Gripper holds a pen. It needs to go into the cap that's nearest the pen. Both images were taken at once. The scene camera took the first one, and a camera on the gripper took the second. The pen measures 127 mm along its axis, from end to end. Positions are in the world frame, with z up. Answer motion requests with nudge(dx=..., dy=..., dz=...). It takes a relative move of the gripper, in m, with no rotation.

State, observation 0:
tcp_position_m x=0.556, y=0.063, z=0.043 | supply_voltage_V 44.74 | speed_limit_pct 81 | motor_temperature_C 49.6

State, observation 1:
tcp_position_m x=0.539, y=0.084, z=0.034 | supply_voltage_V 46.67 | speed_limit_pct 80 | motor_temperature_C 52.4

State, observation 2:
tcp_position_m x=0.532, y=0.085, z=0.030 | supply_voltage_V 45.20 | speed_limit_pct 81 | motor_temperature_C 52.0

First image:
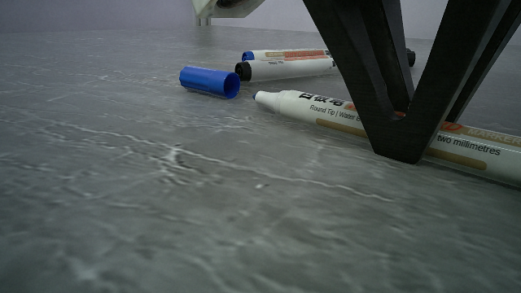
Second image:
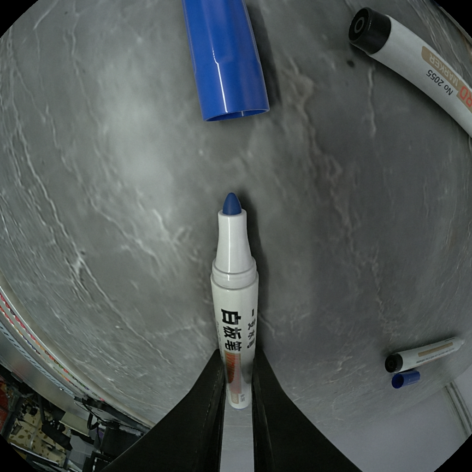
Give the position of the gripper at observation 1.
x=0.539, y=0.084, z=0.034
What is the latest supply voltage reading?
45.20 V
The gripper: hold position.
nudge(dx=0.000, dy=0.000, dz=0.000)
